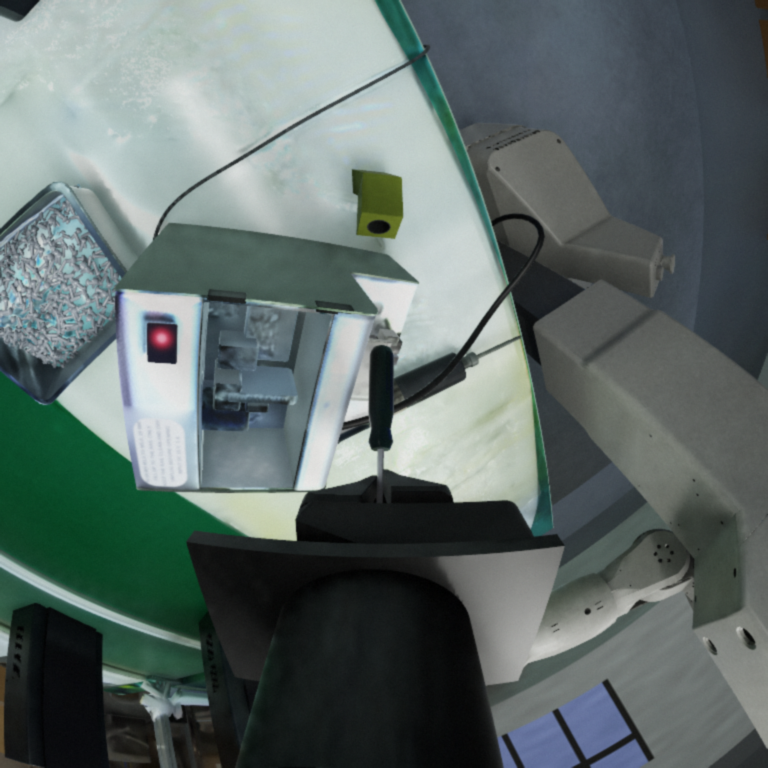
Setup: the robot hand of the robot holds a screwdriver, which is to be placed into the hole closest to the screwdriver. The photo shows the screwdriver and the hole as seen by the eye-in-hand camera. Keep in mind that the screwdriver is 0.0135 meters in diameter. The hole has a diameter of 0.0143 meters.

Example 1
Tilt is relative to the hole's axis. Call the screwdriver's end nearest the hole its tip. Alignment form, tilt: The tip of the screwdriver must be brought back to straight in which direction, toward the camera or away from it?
The tip must be brought back 9° toward the camera.
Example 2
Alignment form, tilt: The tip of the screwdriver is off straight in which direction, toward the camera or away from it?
The tip is off straight by 9° away from the camera.
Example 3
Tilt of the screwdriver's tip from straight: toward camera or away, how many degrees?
Away, 9°
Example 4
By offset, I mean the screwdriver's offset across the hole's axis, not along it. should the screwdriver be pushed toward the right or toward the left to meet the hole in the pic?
toward the left
